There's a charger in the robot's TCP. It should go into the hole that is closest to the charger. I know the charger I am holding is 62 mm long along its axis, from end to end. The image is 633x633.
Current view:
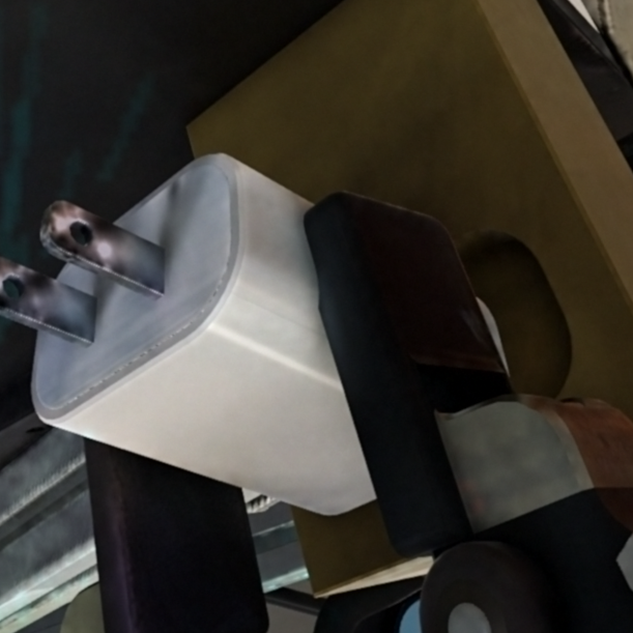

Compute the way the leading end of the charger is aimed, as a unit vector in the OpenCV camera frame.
[0.73, 0.45, 0.51]
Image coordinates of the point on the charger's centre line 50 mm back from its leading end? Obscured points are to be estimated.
(105, 277)
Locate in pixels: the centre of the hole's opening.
(433, 352)
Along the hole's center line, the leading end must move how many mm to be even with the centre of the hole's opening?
11.7 mm
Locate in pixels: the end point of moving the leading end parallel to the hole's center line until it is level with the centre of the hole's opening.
(437, 405)
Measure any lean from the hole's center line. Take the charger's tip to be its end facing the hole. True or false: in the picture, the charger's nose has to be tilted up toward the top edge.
True
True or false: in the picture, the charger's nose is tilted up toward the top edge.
False
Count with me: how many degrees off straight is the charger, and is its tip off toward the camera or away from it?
8 degrees, toward the camera.
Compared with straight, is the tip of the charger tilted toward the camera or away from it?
The tip is tilted 8° toward the camera.
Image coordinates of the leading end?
(393, 404)
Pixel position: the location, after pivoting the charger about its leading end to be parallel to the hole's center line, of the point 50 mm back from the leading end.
(119, 398)
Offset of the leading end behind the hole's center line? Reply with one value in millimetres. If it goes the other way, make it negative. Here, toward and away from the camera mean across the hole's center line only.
-0.8
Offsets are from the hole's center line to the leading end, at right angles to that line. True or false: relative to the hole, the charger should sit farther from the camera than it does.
True
